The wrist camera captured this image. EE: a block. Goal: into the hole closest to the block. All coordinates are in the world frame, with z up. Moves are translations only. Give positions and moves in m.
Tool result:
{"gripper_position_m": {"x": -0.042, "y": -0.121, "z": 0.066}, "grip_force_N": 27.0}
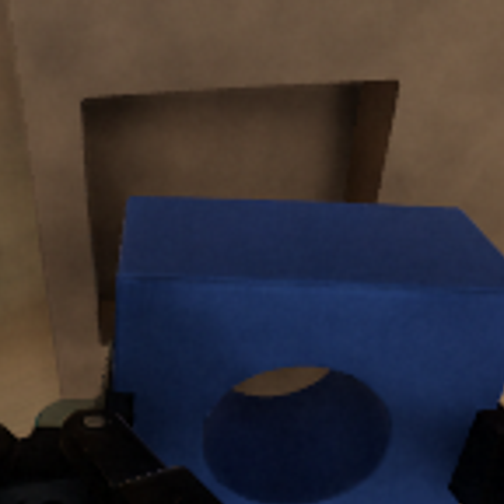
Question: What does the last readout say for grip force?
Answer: 27.0 N
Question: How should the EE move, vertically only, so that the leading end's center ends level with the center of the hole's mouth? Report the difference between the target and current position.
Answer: {"x": 0.000, "y": 0.000, "z": -0.026}
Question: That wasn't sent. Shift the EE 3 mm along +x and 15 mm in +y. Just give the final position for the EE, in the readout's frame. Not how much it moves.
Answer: {"x": -0.039, "y": -0.106, "z": 0.066}
